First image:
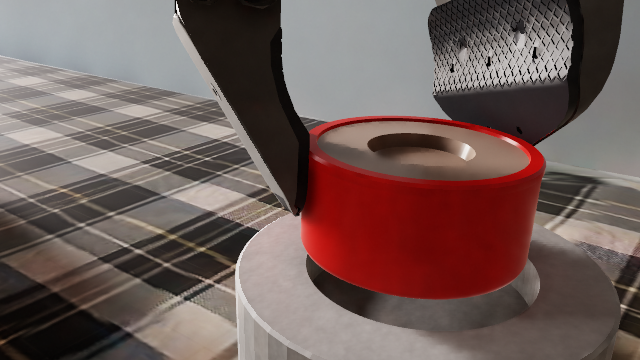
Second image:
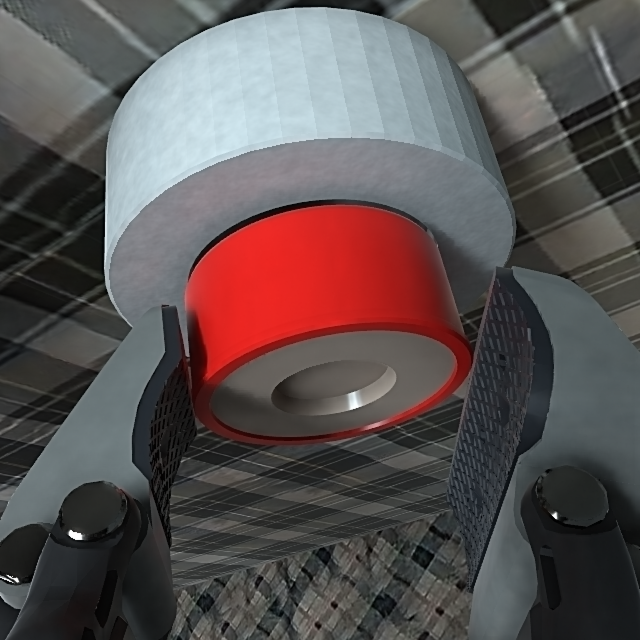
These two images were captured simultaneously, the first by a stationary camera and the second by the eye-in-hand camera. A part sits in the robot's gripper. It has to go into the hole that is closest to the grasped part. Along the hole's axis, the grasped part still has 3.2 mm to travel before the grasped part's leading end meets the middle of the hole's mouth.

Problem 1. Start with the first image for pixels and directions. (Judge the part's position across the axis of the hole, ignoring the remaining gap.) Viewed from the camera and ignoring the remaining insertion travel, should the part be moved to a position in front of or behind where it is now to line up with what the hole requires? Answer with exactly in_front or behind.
in_front
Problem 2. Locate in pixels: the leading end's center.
[410, 244]
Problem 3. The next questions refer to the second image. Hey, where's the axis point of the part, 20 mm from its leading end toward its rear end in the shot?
[330, 371]
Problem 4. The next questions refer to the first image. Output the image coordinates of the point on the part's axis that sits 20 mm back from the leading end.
[419, 163]
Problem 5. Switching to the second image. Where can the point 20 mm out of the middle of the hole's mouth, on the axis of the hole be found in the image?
[328, 365]
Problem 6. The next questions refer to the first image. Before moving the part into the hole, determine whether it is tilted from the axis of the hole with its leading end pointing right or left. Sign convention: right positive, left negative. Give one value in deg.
-1
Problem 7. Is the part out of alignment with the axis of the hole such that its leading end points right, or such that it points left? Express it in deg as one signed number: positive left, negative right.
1
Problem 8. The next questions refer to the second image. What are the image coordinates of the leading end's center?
[313, 283]
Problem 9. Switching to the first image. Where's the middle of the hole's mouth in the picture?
[419, 263]
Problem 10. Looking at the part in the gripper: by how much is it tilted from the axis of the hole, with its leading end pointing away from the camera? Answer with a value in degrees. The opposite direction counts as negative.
-1
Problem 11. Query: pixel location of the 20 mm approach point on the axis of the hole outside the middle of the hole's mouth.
[426, 183]
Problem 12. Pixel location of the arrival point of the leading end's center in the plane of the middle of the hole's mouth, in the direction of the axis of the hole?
[409, 256]
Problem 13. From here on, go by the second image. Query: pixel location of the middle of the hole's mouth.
[315, 280]
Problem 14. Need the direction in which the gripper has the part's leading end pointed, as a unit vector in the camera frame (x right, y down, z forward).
[-0.17, -0.86, 0.49]
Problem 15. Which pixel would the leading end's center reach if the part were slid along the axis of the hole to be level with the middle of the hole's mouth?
[311, 270]
